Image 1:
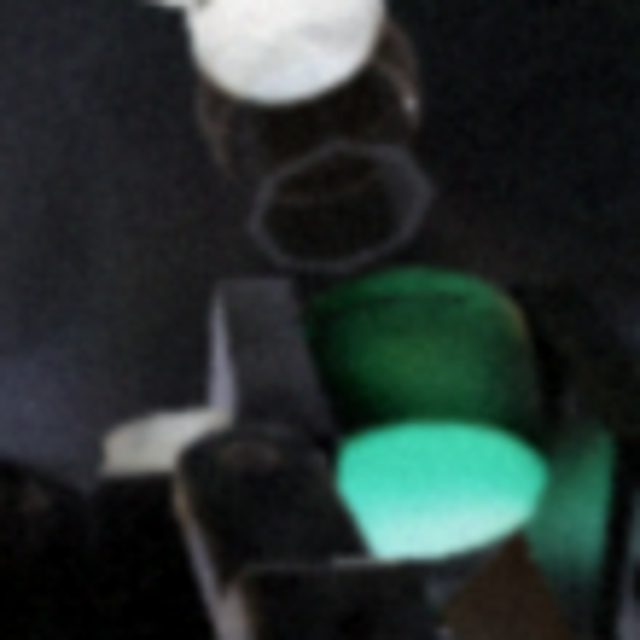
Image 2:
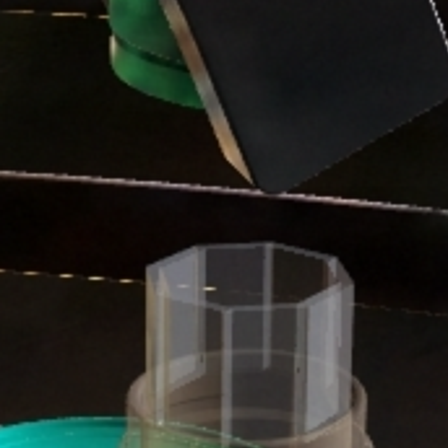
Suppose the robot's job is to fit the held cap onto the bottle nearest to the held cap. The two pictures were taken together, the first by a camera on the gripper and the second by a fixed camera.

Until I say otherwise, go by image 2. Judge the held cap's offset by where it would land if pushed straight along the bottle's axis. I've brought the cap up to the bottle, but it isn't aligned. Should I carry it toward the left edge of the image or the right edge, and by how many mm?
The right edge, 1 mm

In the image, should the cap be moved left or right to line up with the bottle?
Right

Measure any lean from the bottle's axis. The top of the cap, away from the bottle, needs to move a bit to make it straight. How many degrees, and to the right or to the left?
4° to the left

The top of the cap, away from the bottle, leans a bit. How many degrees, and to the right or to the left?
4° to the right

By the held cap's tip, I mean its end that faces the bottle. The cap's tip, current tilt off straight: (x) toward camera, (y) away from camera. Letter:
y

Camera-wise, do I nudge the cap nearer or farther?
nearer
